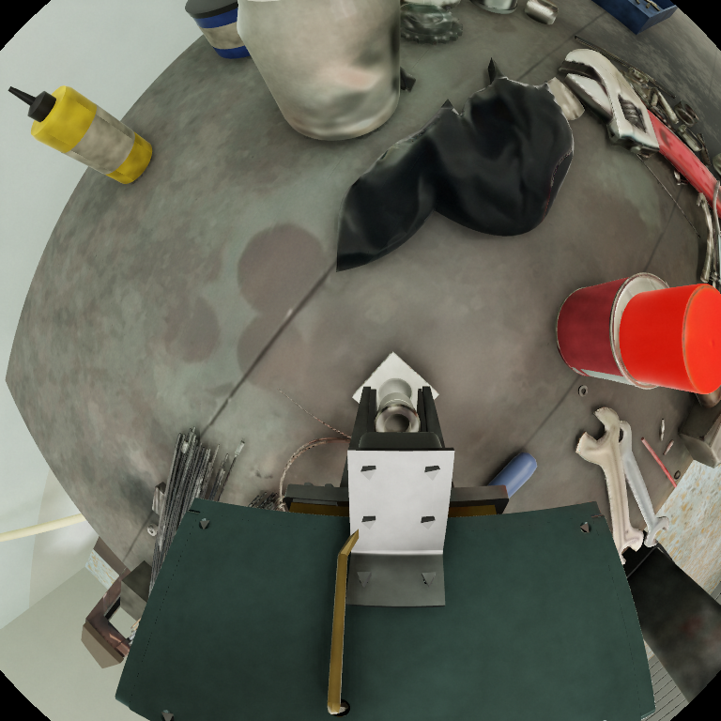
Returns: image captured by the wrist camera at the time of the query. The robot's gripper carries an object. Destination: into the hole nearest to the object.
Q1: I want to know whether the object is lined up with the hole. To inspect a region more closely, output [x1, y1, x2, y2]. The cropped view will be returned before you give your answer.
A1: [340, 360, 440, 460]
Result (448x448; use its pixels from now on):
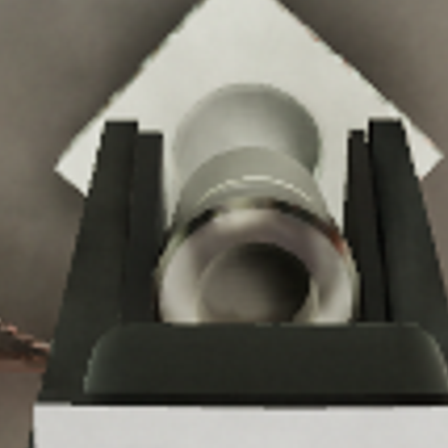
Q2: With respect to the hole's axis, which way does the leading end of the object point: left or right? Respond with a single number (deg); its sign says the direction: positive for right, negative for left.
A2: 0
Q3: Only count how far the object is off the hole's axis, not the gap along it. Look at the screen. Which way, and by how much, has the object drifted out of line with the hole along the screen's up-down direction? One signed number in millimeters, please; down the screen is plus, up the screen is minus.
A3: +3.4 mm
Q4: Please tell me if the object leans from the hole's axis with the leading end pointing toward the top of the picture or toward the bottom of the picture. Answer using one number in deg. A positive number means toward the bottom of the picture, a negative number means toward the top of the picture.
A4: 2
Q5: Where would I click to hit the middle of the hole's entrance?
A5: (247, 158)
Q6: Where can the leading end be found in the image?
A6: (251, 222)
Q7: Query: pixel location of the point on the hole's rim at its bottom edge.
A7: (246, 233)
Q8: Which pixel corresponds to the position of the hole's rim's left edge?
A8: (170, 157)
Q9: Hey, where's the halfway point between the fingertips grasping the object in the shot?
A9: (252, 199)
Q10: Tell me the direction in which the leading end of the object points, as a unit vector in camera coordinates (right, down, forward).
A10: [0.09, -0.03, 1.00]
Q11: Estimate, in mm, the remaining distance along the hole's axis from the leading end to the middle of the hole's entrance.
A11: Can't tell exactly from nearly end-on: about 25 to 48 mm. A side view would settle it.
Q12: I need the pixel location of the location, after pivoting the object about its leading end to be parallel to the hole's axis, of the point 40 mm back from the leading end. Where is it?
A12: (256, 303)
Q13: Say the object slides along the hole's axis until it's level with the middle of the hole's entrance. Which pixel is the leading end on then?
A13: (248, 180)
